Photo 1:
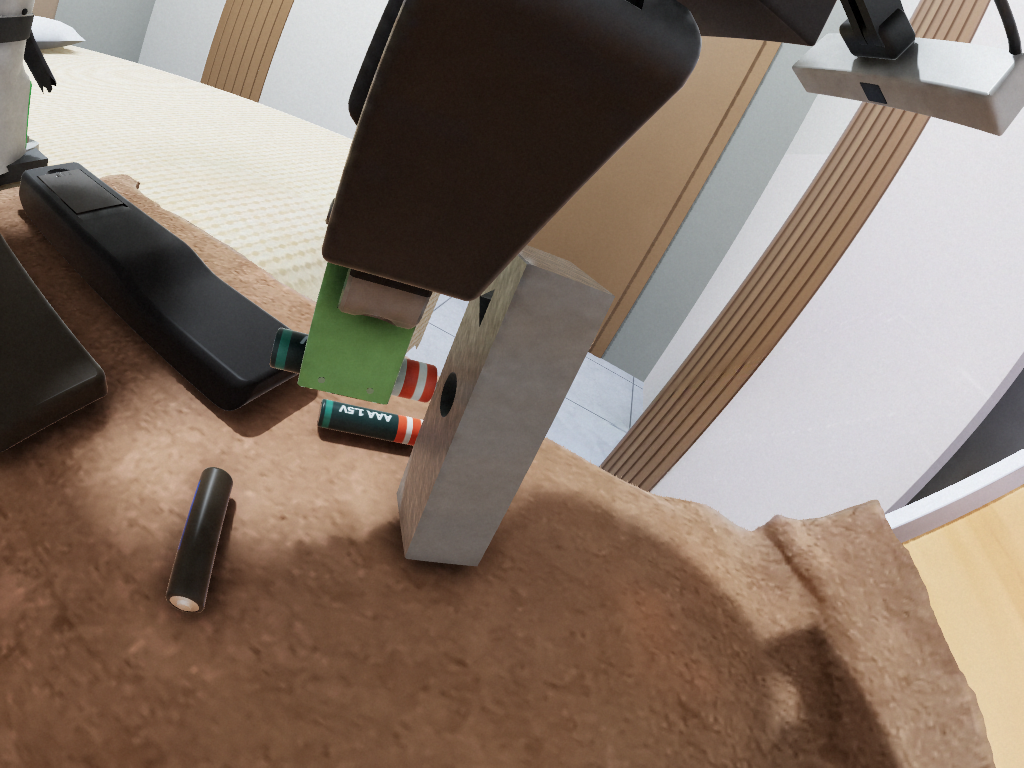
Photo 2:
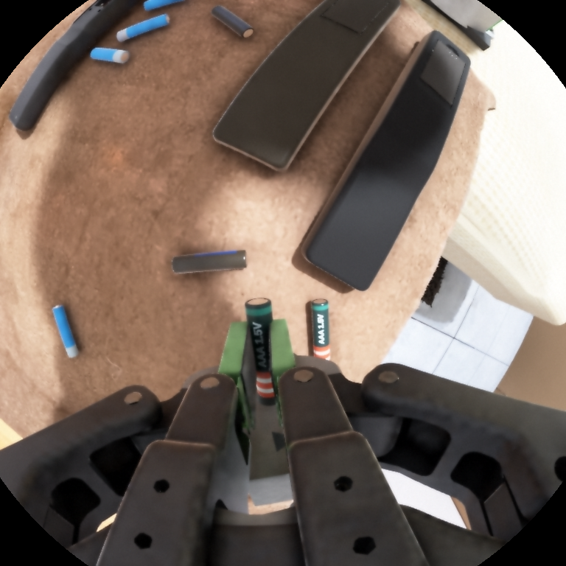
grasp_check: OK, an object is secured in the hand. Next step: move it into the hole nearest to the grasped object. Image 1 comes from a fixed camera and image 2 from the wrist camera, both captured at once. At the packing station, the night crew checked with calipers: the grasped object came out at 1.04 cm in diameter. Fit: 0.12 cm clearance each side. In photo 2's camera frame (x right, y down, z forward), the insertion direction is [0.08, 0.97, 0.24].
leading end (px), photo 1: (435, 385)
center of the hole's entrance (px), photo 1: (448, 394)
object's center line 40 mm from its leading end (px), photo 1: (289, 350)
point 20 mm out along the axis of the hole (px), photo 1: (378, 377)
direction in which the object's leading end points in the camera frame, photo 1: [0.89, 0.22, 0.40]
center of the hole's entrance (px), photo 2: (270, 396)
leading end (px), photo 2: (269, 392)
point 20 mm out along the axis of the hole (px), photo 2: (265, 362)
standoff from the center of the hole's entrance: 4 mm
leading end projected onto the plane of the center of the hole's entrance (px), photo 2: (270, 399)
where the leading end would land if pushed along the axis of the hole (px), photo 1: (450, 388)
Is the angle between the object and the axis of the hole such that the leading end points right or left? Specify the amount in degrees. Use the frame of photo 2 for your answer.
0°
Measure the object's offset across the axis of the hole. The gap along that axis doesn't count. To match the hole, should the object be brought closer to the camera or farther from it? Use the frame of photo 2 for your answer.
Farther
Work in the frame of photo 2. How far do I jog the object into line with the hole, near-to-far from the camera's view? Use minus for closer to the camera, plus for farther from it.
+2 mm
